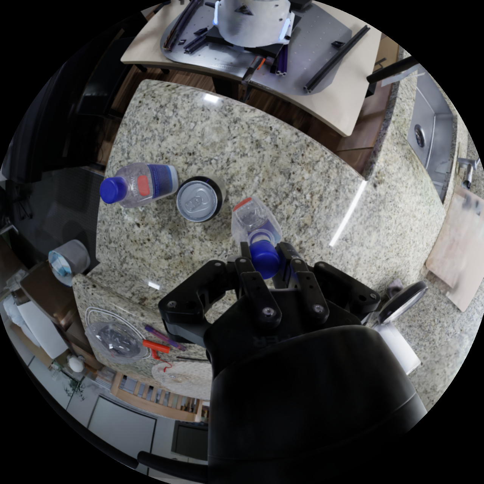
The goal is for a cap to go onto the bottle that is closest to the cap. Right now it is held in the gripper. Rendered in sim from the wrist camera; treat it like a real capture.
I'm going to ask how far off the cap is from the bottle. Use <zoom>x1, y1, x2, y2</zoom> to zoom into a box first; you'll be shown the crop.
<zoom>210, 190, 310, 290</zoom>
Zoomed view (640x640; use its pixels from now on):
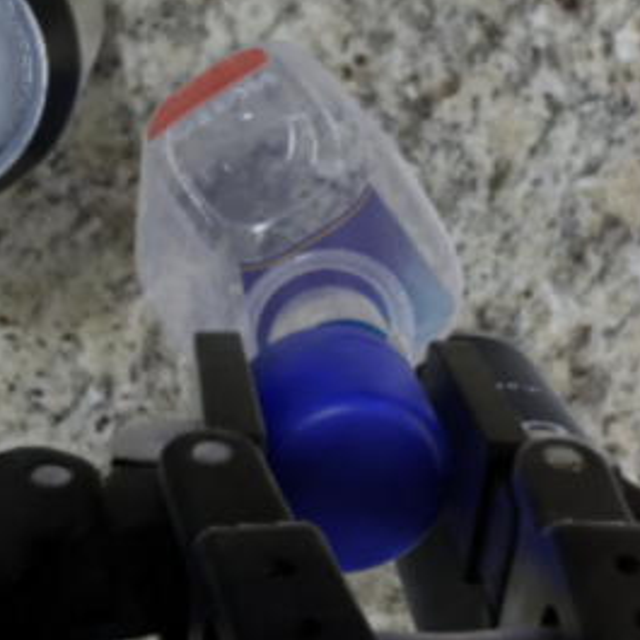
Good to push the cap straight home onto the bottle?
No. Tilt the cap's back end 2 degrees nearer to the camera, pivoting on its leading end. Move the cap 4.2 mm to the right and 1.8 mm further from the camera. Then push it straight on.
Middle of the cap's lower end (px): (325, 414)
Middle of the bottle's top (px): (341, 379)
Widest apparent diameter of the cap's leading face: 197 px
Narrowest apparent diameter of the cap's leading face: 169 px
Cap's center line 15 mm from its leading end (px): (341, 464)
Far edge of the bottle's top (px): (361, 442)
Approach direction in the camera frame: [-0.04, -0.38, 0.92]
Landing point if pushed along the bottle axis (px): (314, 378)
